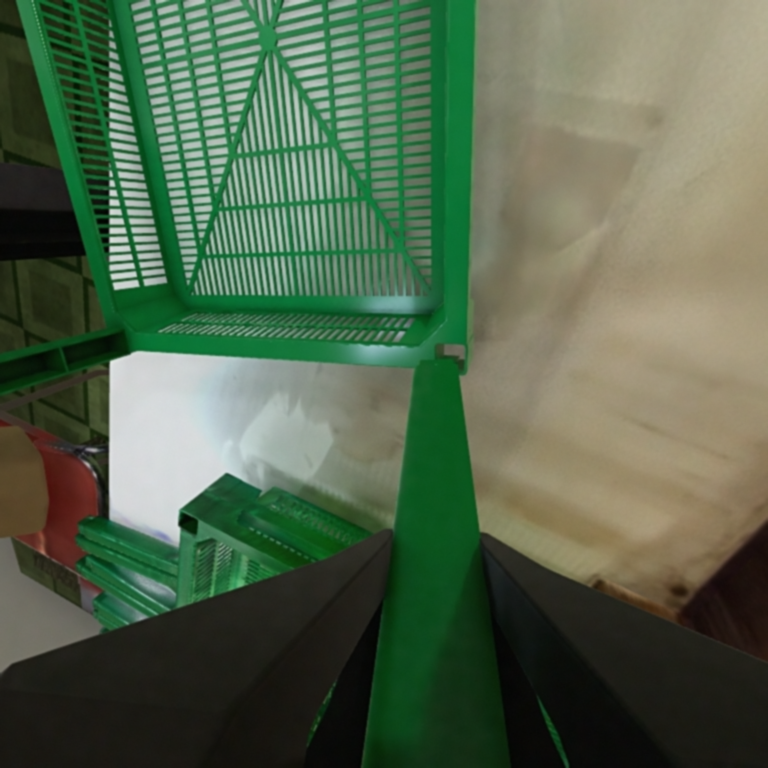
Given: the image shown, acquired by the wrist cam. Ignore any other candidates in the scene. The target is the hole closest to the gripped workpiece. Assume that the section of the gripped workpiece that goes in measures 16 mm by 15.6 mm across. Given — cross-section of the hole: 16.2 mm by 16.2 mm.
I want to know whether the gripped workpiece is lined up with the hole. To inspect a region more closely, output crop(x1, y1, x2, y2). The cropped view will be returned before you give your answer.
crop(380, 310, 500, 430)
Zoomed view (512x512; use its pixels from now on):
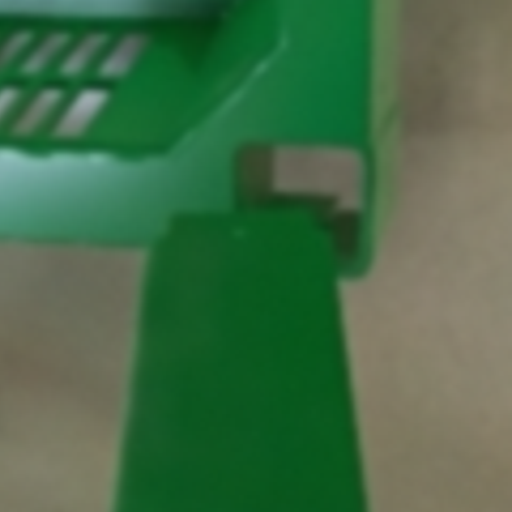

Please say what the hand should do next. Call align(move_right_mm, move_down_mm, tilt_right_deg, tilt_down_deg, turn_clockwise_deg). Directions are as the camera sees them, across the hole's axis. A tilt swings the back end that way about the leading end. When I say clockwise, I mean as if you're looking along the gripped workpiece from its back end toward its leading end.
align(0.3, 2.4, -12, -3, 1)

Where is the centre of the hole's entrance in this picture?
[297, 207]

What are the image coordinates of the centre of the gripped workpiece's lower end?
[238, 276]

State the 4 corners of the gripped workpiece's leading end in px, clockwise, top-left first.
[164, 211], [310, 208], [310, 340], [169, 342]

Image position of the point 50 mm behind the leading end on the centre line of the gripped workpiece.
[237, 502]

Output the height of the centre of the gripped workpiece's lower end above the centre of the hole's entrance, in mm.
35 mm

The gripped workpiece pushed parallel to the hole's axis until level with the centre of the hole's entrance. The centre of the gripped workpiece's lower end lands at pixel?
[296, 188]

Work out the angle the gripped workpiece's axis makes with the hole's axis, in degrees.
12.5 degrees
